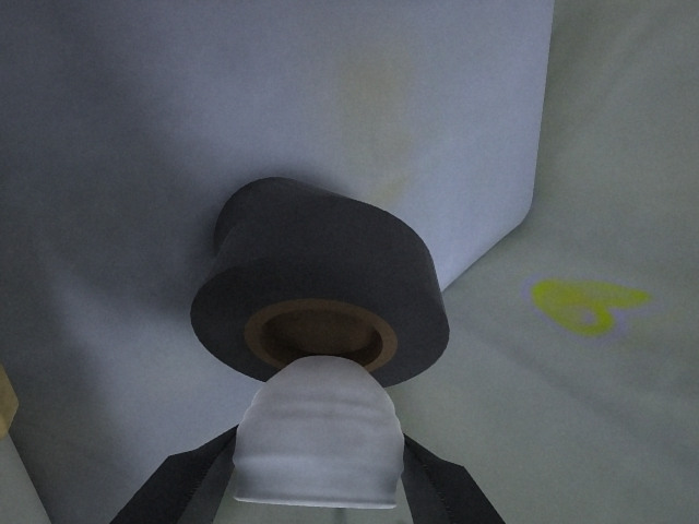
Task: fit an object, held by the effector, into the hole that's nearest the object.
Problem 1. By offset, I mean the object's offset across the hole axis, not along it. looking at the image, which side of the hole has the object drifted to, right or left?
right
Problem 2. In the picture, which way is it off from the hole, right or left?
right
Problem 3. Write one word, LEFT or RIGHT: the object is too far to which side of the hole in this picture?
RIGHT
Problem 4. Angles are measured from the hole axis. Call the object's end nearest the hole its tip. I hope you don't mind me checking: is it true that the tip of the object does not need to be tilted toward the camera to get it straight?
Yes
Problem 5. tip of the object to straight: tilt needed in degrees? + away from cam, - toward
+6°
